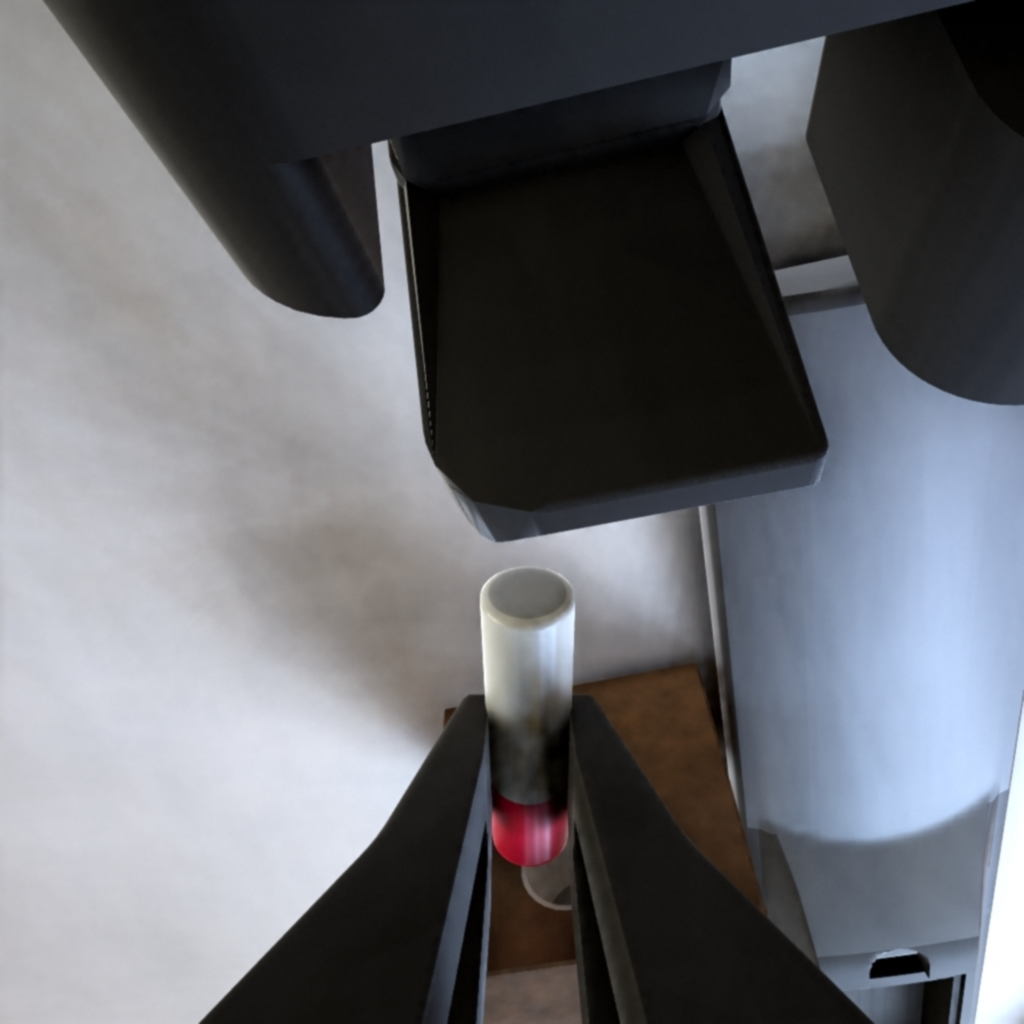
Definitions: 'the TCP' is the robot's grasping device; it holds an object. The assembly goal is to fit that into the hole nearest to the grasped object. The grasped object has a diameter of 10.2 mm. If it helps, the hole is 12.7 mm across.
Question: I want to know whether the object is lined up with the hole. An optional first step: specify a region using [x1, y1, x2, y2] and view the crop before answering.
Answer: [310, 624, 710, 1024]
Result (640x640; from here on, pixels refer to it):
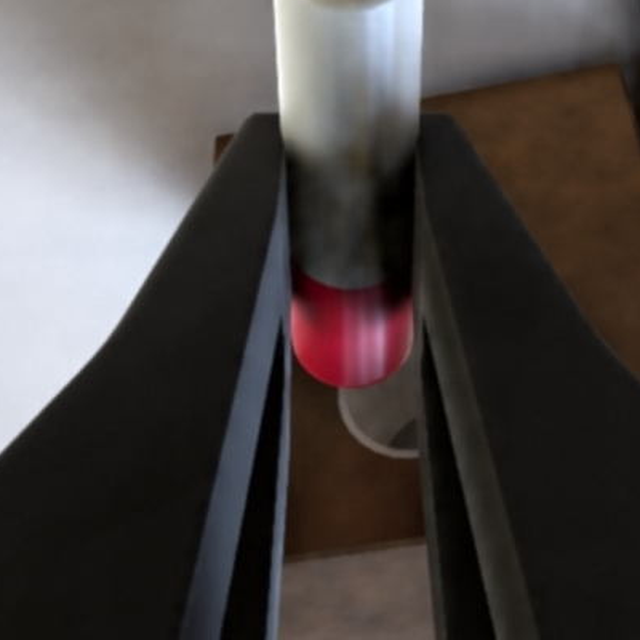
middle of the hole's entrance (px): [415, 383]
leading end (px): [352, 344]
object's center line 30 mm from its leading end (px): [349, 98]
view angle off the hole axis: 37.4°
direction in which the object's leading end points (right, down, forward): [0.02, 0.82, 0.56]
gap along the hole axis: 6 mm
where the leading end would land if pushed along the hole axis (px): [369, 391]

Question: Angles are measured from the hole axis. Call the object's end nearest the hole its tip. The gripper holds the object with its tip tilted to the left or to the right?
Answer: The tip is tilted to the left.

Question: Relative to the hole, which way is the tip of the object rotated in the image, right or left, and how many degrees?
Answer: Left, 11.8 degrees

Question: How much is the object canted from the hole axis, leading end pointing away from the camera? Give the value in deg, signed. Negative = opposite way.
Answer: 7.0

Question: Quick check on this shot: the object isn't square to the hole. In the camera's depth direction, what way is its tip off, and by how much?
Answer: Away from the camera, 7.0°

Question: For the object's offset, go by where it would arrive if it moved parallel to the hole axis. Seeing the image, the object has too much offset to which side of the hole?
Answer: The left

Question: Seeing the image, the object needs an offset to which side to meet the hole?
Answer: The right
